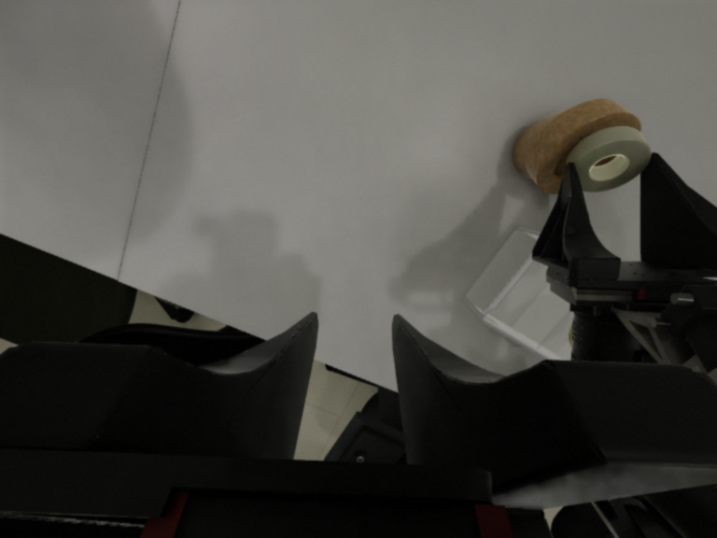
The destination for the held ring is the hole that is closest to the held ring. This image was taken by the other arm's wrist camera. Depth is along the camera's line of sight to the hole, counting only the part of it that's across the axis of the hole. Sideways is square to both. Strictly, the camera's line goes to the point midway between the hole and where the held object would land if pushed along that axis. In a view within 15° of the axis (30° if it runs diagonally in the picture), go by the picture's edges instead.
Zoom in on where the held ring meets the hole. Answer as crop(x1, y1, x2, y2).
crop(490, 70, 660, 240)
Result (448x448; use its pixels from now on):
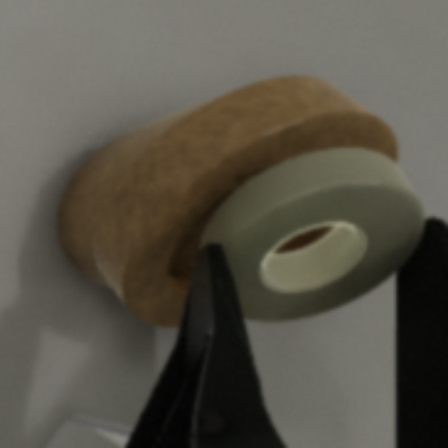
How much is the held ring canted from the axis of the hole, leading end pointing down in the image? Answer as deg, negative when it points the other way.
-11
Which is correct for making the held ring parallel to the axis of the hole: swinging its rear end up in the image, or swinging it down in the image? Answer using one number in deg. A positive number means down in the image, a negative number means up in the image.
-11
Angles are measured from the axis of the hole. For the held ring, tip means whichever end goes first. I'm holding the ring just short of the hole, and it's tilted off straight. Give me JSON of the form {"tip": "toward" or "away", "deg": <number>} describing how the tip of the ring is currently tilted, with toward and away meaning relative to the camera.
{"tip": "away", "deg": 14}
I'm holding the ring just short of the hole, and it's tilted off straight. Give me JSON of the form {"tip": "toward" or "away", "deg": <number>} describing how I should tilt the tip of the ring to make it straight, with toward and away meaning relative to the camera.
{"tip": "toward", "deg": 14}
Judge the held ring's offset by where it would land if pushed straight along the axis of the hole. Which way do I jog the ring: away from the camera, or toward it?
away
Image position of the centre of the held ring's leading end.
[295, 222]
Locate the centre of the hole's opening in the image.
[251, 234]
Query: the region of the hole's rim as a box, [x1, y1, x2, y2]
[168, 160, 343, 297]
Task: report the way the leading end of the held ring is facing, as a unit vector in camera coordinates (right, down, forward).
[0.21, -0.82, 0.54]
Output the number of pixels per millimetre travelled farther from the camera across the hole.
1.9
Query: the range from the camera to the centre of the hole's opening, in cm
32.3 cm
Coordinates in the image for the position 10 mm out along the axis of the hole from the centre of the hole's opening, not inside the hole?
[269, 253]
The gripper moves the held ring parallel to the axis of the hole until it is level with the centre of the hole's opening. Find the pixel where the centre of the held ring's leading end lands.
[272, 200]
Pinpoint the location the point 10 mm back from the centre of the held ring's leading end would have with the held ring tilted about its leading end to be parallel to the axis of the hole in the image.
[315, 241]
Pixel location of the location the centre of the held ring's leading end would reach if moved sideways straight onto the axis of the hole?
[273, 256]
